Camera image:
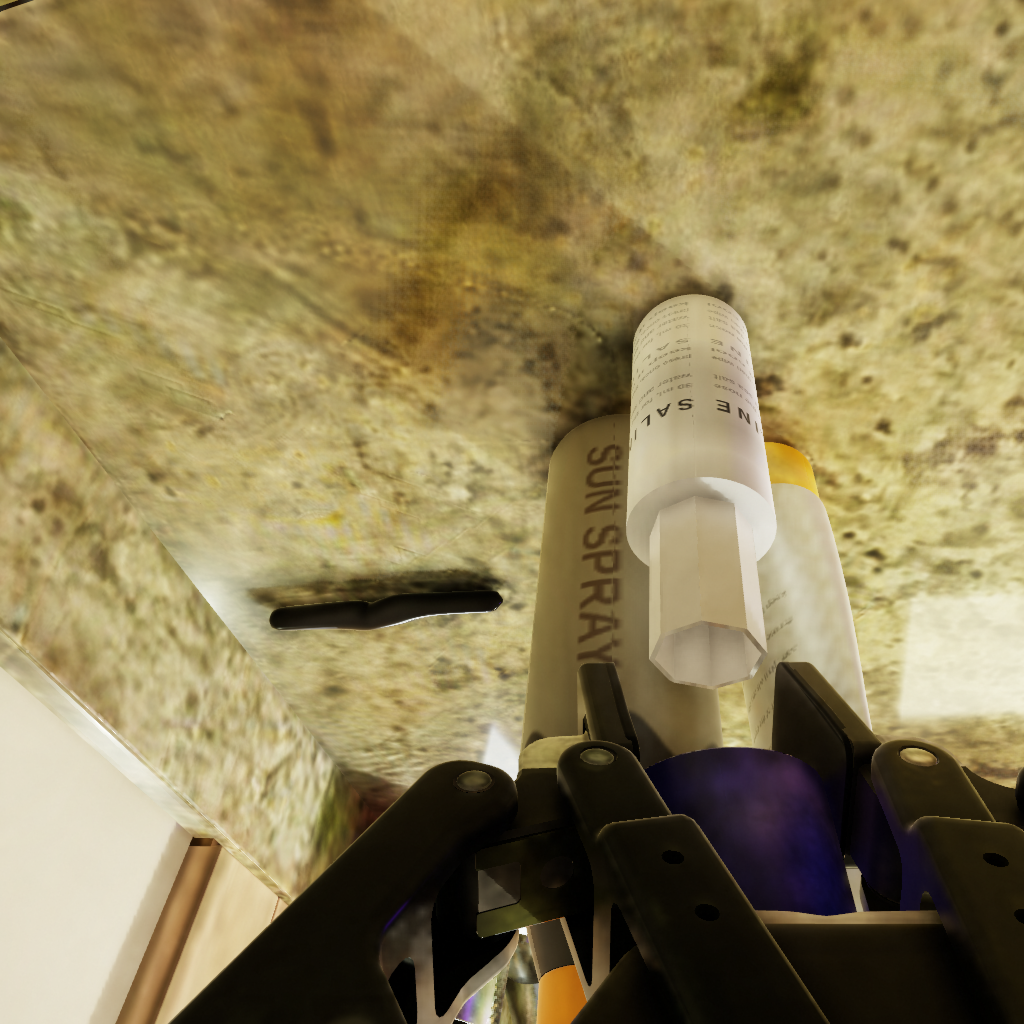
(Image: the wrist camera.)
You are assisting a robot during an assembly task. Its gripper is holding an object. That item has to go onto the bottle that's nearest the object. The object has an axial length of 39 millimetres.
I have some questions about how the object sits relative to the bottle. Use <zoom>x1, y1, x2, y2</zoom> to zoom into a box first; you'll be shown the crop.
<zoom>570, 560, 960, 950</zoom>
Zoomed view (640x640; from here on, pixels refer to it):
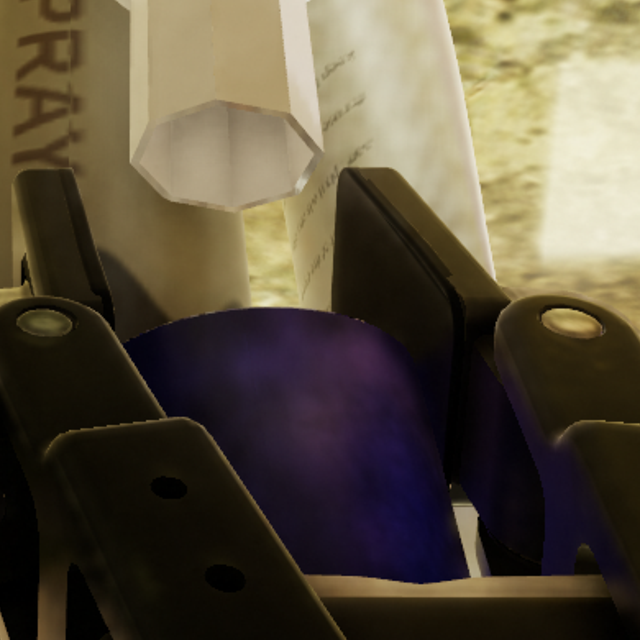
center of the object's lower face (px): [246, 389]
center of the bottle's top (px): [224, 158]
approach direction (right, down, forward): [0.12, -0.69, 0.71]
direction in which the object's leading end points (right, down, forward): [0.02, -0.69, 0.73]
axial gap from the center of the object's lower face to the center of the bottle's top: 31 mm
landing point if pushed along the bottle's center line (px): [231, 151]
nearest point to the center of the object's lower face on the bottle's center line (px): [238, 395]
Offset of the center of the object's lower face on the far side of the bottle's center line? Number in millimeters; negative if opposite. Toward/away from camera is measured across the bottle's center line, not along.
-1
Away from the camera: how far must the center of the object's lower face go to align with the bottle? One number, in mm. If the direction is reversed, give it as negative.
1
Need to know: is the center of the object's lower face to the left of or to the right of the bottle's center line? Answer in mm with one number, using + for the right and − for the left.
1
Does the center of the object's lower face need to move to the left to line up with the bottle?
yes
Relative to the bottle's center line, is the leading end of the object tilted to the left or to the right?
left
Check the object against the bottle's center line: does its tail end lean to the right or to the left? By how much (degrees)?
6° right
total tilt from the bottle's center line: 6°
